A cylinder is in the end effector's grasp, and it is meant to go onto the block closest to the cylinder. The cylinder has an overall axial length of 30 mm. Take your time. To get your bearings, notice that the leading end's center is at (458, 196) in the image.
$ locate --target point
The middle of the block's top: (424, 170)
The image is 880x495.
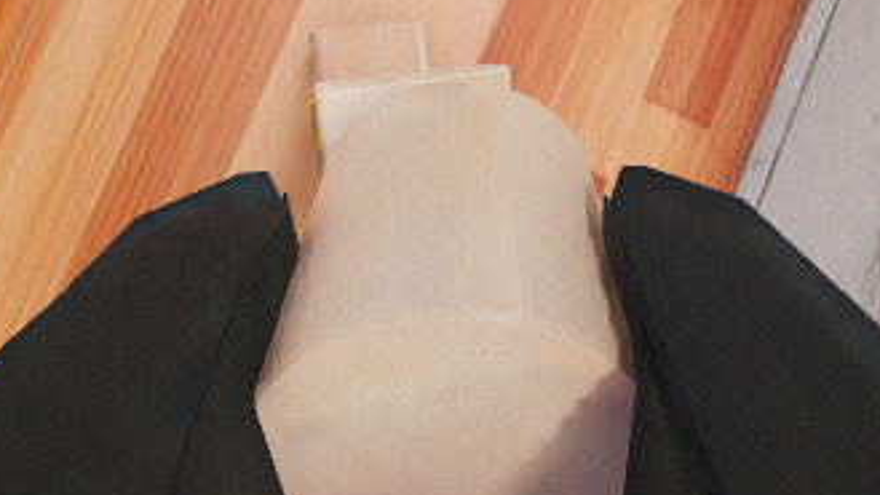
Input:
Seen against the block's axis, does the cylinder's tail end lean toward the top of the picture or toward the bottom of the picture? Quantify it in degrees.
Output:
27.8° down
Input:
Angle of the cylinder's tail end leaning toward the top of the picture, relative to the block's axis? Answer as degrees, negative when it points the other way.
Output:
-27.8
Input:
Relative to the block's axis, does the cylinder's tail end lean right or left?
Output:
Left
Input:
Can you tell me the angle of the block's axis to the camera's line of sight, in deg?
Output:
11.2
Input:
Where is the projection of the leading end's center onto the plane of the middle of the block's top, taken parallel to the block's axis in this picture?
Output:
(422, 166)
